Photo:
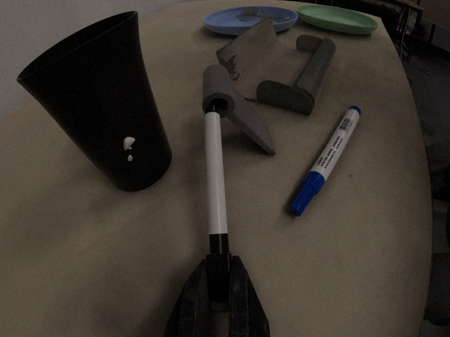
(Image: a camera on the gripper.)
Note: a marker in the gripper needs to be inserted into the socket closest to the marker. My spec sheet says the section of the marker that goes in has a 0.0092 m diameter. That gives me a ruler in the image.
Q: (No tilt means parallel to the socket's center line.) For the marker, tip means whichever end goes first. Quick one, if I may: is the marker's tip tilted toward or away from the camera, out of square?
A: Toward

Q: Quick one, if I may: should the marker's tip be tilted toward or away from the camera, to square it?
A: Away

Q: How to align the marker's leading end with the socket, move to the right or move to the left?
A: Right

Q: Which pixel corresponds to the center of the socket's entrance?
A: (218, 106)

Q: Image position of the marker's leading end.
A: (211, 108)

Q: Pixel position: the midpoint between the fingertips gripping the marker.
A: (220, 258)

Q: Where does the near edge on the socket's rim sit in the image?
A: (218, 98)

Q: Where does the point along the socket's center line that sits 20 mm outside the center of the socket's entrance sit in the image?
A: (220, 127)

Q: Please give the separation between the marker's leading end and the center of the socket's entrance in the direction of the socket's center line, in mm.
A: 3 mm

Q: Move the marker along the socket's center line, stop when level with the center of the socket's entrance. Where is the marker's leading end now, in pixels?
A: (211, 105)
